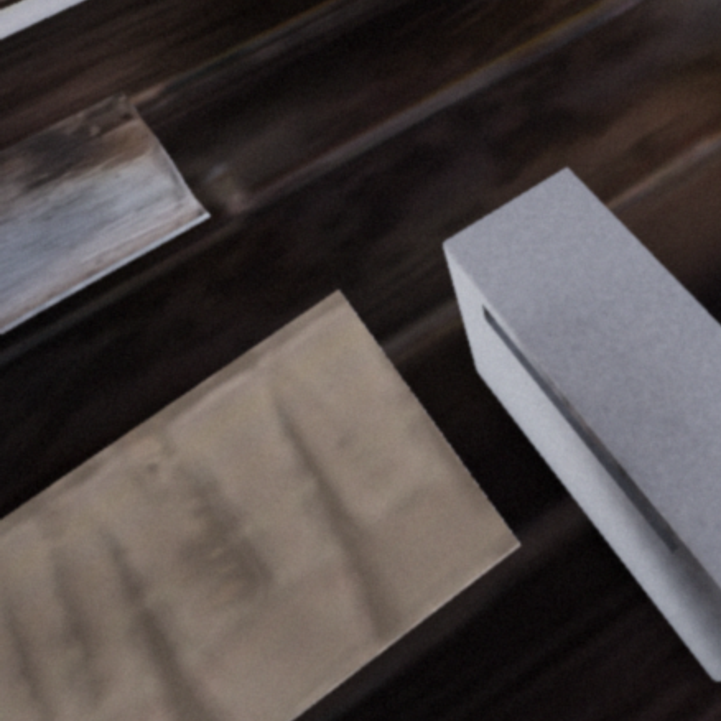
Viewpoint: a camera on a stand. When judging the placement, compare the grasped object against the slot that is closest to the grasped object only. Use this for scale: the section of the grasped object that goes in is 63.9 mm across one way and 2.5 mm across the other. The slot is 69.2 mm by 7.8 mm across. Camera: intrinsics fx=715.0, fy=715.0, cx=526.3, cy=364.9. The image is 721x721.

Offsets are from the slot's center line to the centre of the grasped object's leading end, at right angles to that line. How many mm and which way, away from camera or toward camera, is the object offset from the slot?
17.5 mm toward the camera.
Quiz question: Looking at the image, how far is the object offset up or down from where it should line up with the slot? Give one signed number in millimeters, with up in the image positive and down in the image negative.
+19.4 mm
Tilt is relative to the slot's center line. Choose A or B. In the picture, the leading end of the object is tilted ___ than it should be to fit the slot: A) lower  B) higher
B
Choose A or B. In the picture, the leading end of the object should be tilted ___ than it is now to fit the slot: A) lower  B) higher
A
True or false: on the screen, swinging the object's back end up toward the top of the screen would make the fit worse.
False
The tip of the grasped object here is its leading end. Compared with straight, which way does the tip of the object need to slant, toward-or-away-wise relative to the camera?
Away from the camera
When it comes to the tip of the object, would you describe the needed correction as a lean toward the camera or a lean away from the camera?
Away
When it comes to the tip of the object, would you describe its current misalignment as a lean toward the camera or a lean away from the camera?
Toward
